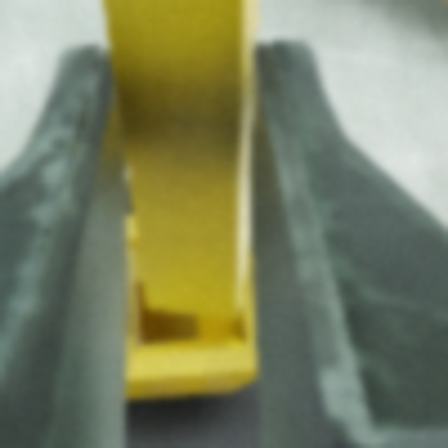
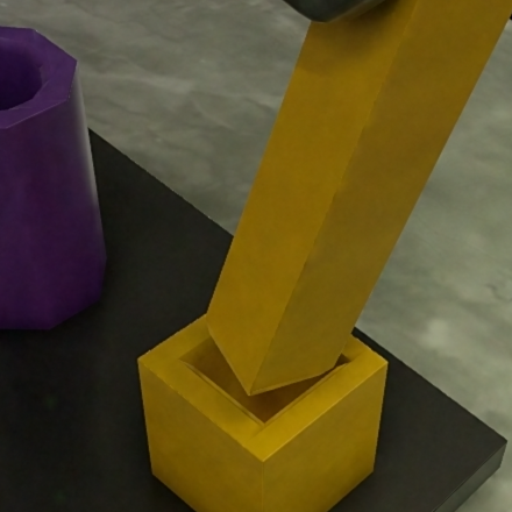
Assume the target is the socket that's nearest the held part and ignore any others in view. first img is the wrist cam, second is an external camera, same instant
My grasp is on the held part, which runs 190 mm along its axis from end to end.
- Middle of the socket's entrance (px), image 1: (185, 292)
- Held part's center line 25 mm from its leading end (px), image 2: (315, 237)
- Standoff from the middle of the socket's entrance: 4.0 mm
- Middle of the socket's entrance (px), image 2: (266, 359)
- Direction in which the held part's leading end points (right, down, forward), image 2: [-0.43, 0.63, 0.65]
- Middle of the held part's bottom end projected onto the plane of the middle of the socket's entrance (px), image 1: (194, 282)
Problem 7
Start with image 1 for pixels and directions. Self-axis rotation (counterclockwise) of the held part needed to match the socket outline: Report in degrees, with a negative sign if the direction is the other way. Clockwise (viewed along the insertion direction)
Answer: 15
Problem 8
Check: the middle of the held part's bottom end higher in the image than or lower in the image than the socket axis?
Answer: Higher
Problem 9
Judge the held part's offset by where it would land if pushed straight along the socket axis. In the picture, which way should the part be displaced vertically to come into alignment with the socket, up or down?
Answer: Down
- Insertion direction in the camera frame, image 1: [-0.17, 0.30, 0.94]
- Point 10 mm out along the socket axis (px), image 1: (196, 281)
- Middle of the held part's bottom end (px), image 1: (198, 277)
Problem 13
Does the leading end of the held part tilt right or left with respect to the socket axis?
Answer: Right
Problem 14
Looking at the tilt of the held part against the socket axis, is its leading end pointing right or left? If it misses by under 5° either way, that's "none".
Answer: Right
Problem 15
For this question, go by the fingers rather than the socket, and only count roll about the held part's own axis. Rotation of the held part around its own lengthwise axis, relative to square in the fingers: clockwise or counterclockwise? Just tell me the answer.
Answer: Clockwise
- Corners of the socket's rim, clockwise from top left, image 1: (127, 242), (232, 236), (243, 342), (136, 350)
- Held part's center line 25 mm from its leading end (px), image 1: (196, 217)
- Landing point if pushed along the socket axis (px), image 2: (265, 371)
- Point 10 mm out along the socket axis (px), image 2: (266, 315)
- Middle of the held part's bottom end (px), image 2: (265, 354)
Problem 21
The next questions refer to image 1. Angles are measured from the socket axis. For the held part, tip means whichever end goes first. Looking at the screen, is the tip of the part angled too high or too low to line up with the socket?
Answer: Too low
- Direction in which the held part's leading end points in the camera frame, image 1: [0.03, 0.45, 0.89]
